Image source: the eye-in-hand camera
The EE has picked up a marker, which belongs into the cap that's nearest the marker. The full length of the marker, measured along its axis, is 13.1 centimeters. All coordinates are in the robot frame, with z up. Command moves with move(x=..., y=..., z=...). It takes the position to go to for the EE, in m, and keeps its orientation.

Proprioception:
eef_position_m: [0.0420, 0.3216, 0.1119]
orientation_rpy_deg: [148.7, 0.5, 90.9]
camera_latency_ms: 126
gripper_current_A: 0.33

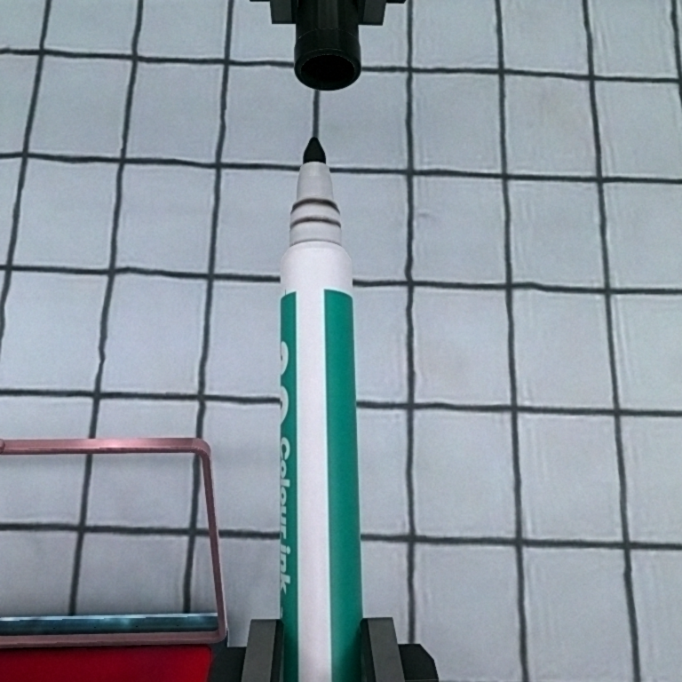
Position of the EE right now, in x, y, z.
[0.0420, 0.3216, 0.1119]
